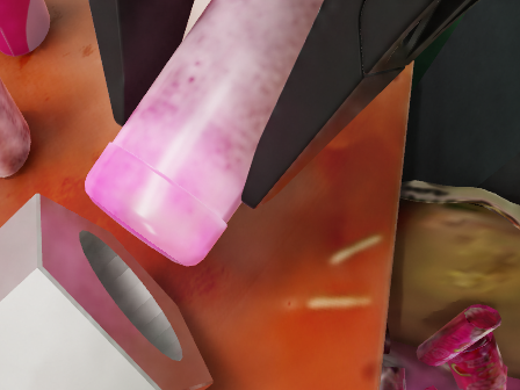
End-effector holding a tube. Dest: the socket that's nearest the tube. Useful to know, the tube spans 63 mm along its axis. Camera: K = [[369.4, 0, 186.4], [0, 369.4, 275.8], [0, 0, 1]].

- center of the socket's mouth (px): (131, 292)
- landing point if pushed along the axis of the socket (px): (106, 255)
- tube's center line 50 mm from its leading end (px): (252, 62)
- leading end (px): (132, 232)

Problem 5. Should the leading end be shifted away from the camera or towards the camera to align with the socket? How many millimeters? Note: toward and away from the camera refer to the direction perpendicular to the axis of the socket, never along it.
towards, 5.4 mm

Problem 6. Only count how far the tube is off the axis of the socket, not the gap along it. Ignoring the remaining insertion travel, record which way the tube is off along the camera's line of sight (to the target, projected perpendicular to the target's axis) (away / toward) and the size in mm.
Away, 5.4 mm

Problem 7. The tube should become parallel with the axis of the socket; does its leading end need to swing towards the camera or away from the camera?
away

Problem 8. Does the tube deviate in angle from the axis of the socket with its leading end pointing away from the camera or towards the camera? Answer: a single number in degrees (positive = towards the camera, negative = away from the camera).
6.1
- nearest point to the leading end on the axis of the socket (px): (158, 268)
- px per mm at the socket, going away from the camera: 1.2
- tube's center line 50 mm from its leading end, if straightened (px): (292, 89)
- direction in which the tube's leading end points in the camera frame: [-0.59, 0.81, 0.07]

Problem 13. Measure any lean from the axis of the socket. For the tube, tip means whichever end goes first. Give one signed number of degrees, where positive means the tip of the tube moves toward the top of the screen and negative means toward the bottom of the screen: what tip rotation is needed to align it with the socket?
13.1

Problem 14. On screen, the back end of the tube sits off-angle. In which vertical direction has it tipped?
Up

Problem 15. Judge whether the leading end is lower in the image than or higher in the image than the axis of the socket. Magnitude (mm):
higher, 10.7 mm
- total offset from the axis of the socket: 12.0 mm
